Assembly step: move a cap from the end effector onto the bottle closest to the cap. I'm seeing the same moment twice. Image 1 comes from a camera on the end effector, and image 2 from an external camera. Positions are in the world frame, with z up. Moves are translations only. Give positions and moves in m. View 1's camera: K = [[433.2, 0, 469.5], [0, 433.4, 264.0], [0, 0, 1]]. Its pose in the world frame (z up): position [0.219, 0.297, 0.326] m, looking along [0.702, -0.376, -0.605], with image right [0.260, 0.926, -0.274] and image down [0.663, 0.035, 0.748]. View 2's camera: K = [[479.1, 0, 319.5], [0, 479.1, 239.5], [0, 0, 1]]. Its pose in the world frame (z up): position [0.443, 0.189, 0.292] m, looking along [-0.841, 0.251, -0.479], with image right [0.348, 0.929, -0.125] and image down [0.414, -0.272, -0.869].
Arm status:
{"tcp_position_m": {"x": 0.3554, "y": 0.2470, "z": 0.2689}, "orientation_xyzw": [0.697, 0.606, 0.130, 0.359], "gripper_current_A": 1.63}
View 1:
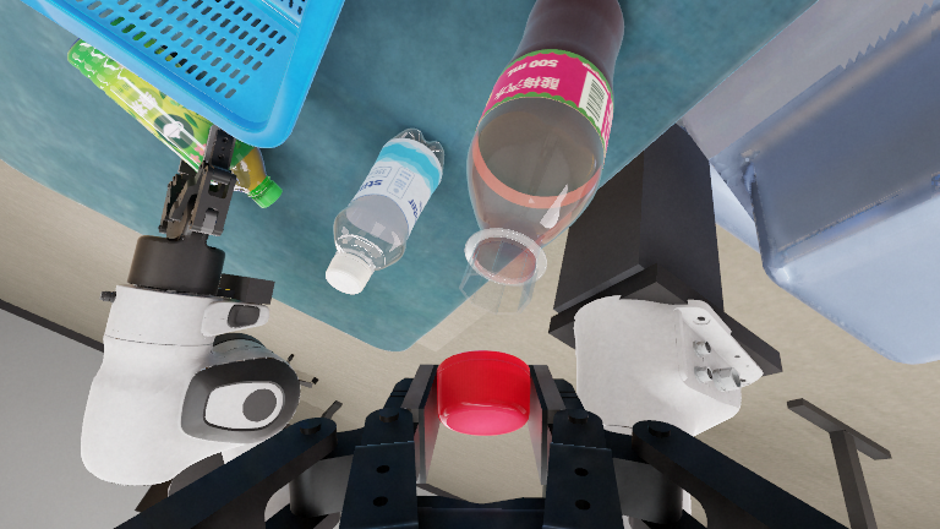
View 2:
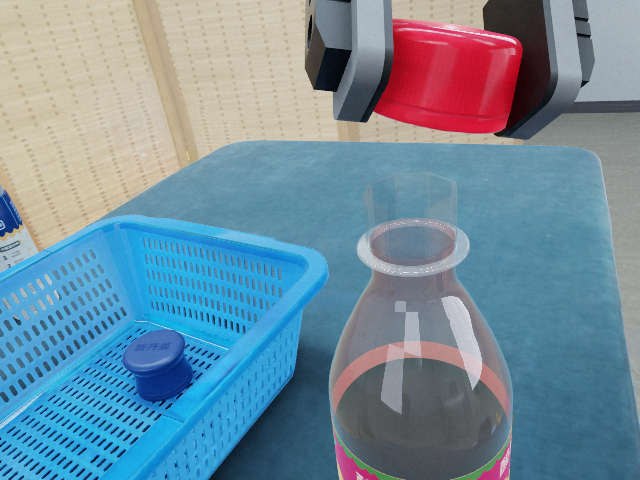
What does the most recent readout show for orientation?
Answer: [0.697, 0.606, 0.130, 0.359]
